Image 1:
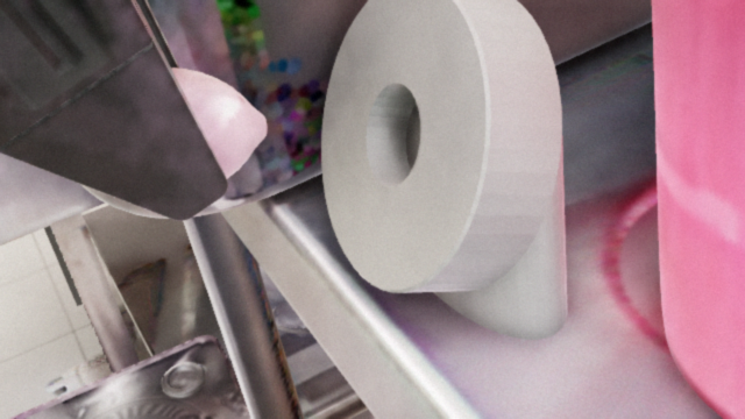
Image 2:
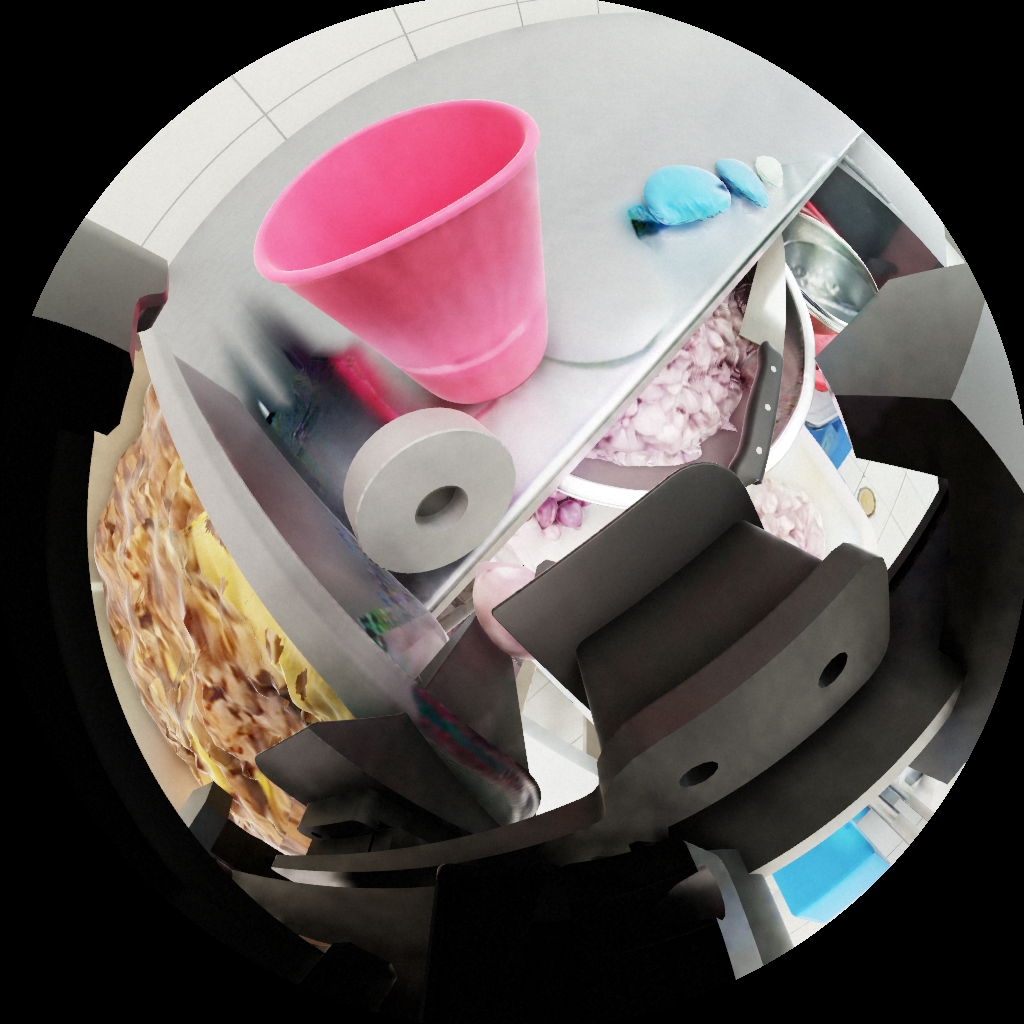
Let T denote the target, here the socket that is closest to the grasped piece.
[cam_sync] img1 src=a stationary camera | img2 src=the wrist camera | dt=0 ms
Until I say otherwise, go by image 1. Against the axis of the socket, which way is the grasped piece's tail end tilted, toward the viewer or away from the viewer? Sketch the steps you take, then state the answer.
If it were straight, the grasped piece would be seen about 66° from end-on
It's seen about 69° from end-on
Its tail end leans 69 - 66 = 3° away from the viewer, so its leading end points toward the viewer
Answer: Away

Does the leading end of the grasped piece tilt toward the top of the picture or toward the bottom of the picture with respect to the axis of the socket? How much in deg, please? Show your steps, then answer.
Leading end at (265, 126)
10 mm back along its center line: (214, 129)
If it were straight, that would be at (215, 122)
The difference has a component of 7.1 px toward the bottom of the picture
At about 5.45 px/mm, that's 7.1 / 5.45 = 1.3 mm
Its tail end leans asin(1.3 / 10) = 7° that way, so its leading end points toward the top of the picture
Answer: 7° up

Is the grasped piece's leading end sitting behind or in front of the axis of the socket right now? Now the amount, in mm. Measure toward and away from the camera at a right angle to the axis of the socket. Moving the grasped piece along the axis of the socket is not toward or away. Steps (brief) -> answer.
Image 1: leading end at (265, 126), socket at (392, 135)
Image 2: leading end at (481, 564), socket at (442, 510)
Let g be the gap along the axis, d the offset away from image 1's camera, and s the offset downward in image 1
s ≈ 0.0 mm
In image 1 it looks 24.0 mm out along the axis: 0.85 g + 0.52 d = 24.0
In image 2 it looks -0.3 mm across the axis (right is positive): -0.79 d + 0.62 s = -0.3
Solving: g = 28.0 mm, d = 0.4 mm
Answer: 0.4 mm behind

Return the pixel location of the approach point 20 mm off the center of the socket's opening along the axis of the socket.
(303, 128)

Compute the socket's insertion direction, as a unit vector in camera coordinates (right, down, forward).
[0.86, 0.02, 0.51]

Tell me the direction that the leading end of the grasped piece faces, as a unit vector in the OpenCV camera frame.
[0.89, -0.10, 0.45]

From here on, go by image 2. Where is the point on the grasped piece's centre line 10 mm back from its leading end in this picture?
(500, 588)

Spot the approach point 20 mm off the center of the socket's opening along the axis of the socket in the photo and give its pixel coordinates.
(469, 547)

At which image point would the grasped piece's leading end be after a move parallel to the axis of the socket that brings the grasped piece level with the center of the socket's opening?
(441, 511)

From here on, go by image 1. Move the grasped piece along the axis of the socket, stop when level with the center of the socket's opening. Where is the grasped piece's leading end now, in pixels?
(391, 135)
